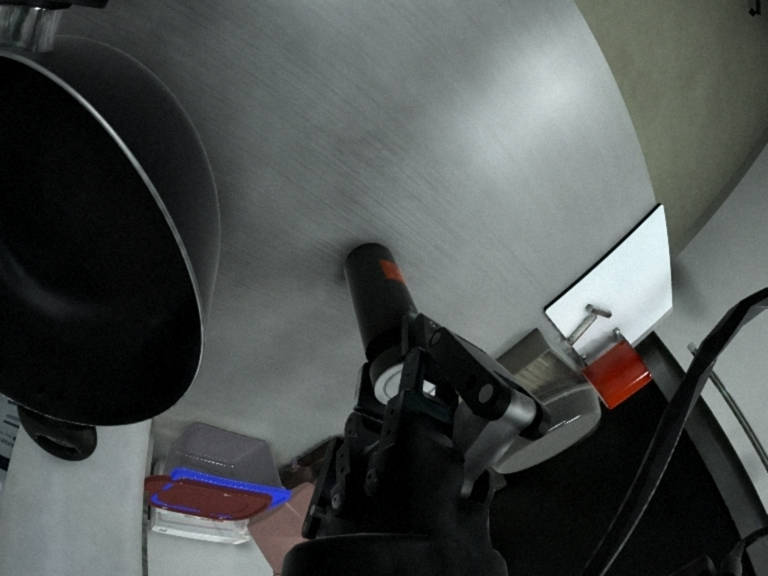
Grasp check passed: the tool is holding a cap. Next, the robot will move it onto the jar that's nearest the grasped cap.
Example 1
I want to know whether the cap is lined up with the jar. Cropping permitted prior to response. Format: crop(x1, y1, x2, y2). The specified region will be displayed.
crop(350, 270, 470, 390)
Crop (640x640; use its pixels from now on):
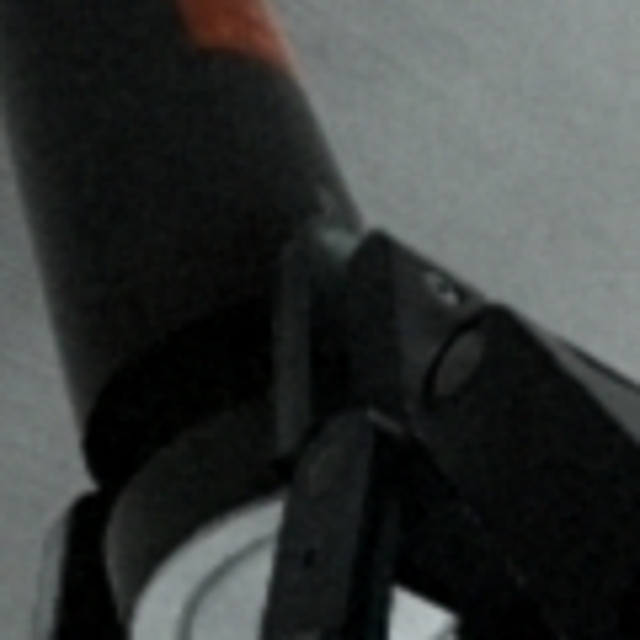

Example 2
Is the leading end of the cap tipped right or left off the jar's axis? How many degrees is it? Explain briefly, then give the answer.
Leading end at x=296, y=519
10 mm back along its center line: x=321, y=591
If it were straight, that would be at x=322, y=595
The difference has a component of 0.1 px left
At about 9.85 px/mm, that's 0.1 / 9.85 = 0.0 mm
Its back end leans asin(0.0 / 10) = 0° that way
So: 0°

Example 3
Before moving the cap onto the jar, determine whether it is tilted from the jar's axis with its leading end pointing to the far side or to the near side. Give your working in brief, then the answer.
If it were straight, the cap would be seen about 57° from end-on
It's seen about 52° from end-on
Its back end leans 57 - 52 = 5° to the near side, so its leading end points to the far side
So: Far side

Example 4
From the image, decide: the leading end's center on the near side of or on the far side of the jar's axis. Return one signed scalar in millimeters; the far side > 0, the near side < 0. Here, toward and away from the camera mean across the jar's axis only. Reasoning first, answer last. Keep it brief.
Leading end at x=296, y=519, jar at x=257, y=419
Gap along the axis ≈ 18.5 mm
Pushed straight on, it lands at x=252, y=388
Its miss has a component of 31.3 px to the near side
Scale that way ≈ 5.36 px/mm
Offset = 31.3 / 5.36 = 5.8 mm
So: -5.8
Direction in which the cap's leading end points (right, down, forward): [-0.21, -0.59, 0.78]
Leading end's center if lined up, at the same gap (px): x=301, y=548
